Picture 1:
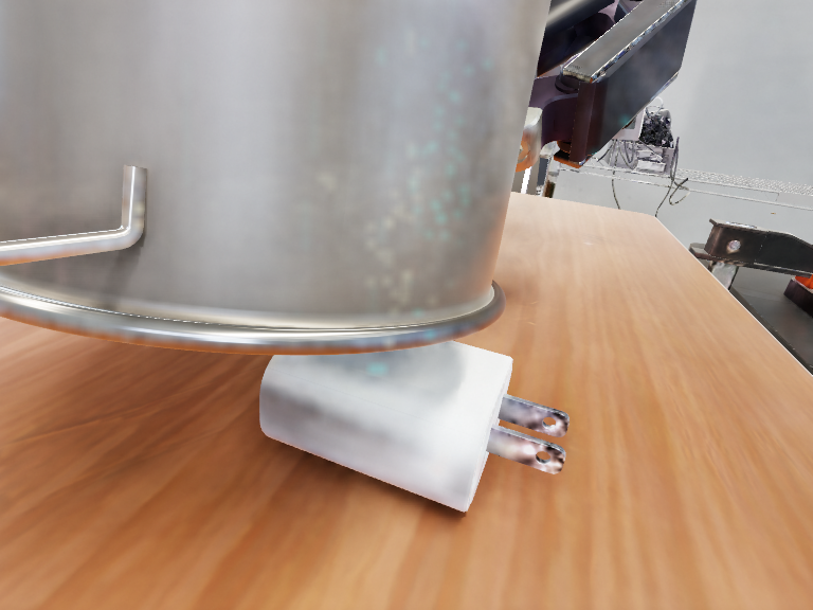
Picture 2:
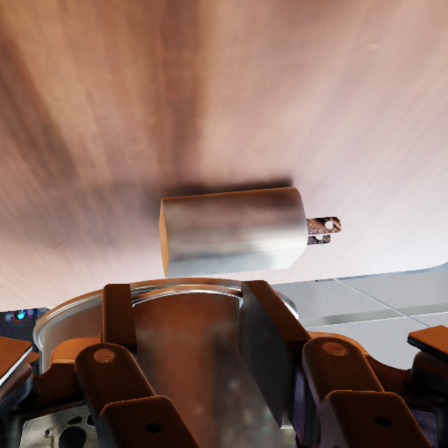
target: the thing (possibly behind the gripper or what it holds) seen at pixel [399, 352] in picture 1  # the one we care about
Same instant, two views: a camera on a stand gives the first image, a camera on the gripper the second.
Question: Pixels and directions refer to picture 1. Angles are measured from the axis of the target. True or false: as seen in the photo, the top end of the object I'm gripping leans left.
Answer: False
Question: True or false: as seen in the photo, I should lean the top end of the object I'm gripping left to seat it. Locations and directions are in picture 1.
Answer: True
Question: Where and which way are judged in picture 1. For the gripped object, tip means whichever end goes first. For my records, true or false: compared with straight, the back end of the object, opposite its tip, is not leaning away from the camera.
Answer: False
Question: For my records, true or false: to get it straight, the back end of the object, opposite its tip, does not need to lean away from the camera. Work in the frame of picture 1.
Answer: True
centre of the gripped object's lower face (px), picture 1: (265,265)
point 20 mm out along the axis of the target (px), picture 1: (410,268)
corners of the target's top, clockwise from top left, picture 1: (269,351), (338,304), (515,353), (488,422)
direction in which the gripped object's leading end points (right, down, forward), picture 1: [-0.15, 0.96, 0.25]
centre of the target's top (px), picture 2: (231,265)
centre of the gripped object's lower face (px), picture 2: (163,328)
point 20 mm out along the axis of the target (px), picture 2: (240,320)
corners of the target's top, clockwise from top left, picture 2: (167,259), (309,247), (288,270), (164,281)
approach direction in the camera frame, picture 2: [-0.07, -0.92, 0.38]
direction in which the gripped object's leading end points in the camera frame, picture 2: [-0.05, -0.86, 0.51]
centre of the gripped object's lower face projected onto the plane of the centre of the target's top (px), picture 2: (158,280)
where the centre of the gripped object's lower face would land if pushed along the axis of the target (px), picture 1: (265,345)
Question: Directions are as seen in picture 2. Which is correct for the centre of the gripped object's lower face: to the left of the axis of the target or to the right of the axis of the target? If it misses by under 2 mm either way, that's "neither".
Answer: left
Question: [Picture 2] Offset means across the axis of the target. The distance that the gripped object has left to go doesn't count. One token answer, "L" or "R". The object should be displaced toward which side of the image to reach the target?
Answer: R
